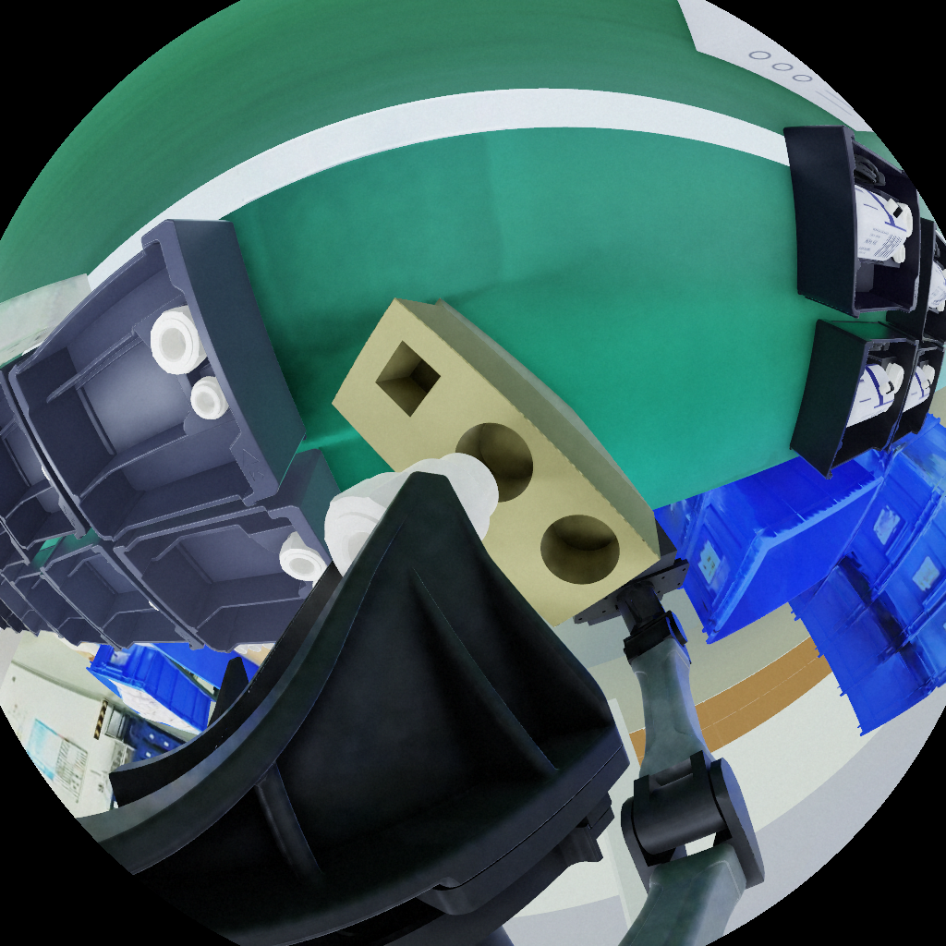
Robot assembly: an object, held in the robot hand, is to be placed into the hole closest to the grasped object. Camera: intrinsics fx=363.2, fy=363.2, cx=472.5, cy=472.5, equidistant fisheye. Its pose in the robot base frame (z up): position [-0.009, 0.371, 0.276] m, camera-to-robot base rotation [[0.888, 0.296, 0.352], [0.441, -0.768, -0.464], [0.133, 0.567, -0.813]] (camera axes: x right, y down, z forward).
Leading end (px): [464, 487]
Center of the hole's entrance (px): [492, 463]
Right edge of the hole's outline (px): [533, 468]
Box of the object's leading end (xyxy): [432, 452, 499, 520]

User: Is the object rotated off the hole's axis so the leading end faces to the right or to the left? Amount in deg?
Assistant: 5° right

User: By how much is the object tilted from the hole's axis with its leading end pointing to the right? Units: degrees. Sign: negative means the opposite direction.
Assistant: 5

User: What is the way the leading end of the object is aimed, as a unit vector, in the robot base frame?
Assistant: [0.57, 0.11, -0.81]

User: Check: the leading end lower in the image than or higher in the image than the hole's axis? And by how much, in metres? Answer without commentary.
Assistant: 0.0017 m lower

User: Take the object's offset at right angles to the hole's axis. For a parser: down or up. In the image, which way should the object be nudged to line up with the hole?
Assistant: up

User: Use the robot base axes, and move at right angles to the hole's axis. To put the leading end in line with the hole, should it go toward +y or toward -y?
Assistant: +y

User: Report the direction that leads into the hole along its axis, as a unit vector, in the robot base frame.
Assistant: [0.55, 0.00, -0.84]

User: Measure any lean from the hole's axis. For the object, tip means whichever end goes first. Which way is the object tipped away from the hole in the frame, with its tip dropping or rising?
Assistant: rising

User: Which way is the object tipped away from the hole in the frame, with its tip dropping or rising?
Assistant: rising
